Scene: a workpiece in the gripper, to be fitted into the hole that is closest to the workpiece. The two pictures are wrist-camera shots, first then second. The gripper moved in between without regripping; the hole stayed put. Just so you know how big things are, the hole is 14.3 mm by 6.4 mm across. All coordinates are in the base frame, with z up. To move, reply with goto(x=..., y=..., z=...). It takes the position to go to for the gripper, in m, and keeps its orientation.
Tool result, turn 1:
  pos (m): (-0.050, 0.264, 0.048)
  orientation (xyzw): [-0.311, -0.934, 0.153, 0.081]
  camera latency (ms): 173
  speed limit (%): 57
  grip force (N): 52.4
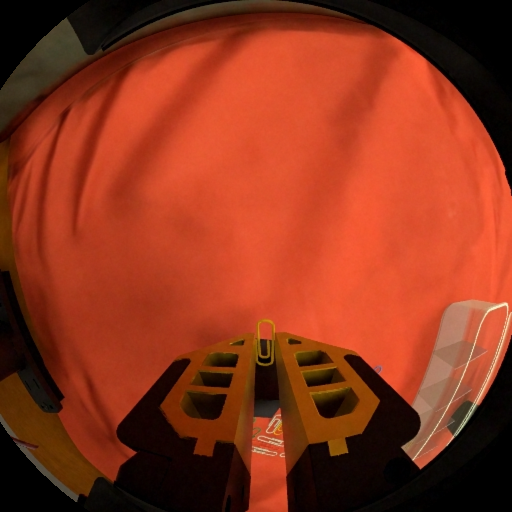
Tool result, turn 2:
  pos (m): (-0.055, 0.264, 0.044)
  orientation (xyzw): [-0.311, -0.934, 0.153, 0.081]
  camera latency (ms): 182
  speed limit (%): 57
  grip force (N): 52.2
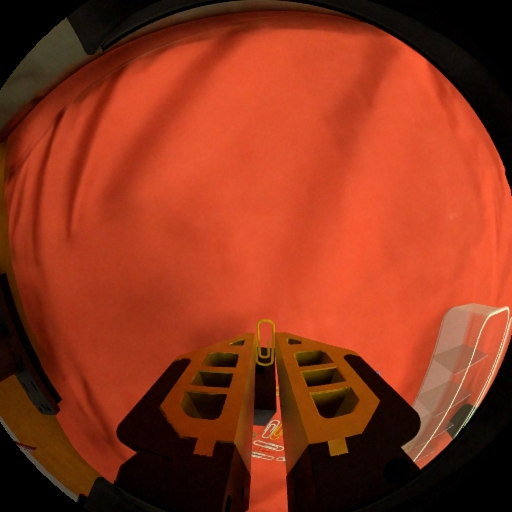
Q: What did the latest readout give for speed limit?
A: 57%
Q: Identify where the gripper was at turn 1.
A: (-0.050, 0.264, 0.048)
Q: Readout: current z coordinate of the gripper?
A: 0.044 m
